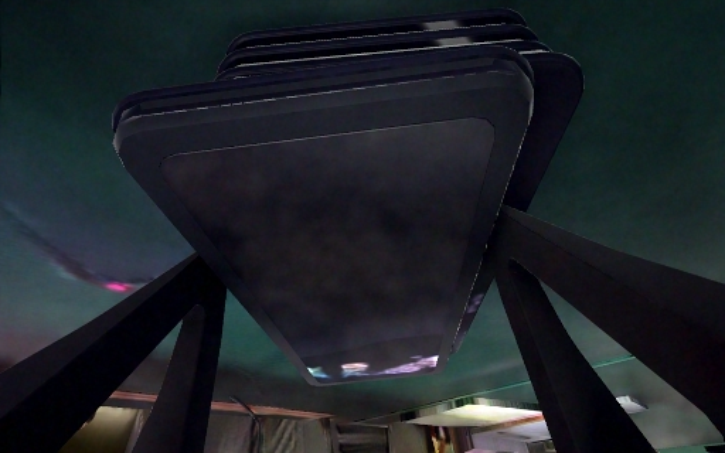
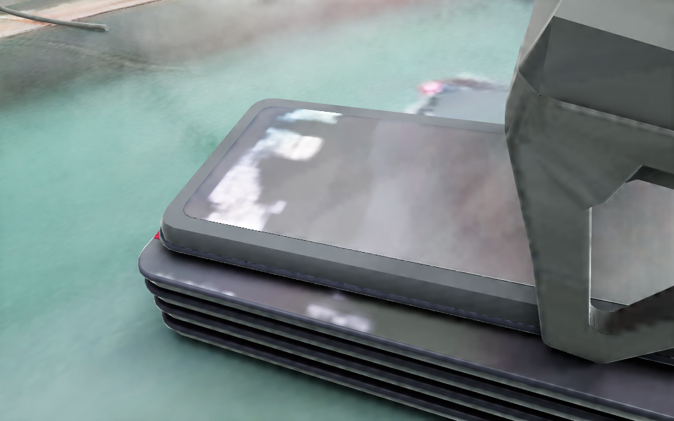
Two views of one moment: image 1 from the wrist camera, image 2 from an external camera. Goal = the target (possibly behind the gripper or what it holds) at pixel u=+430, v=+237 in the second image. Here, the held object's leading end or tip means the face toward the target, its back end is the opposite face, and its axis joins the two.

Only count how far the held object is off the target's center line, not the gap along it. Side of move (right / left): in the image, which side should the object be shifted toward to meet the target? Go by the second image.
Left
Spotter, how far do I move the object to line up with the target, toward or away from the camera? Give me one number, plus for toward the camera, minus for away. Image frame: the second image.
+9.5 mm
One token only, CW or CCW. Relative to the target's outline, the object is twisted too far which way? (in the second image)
CCW
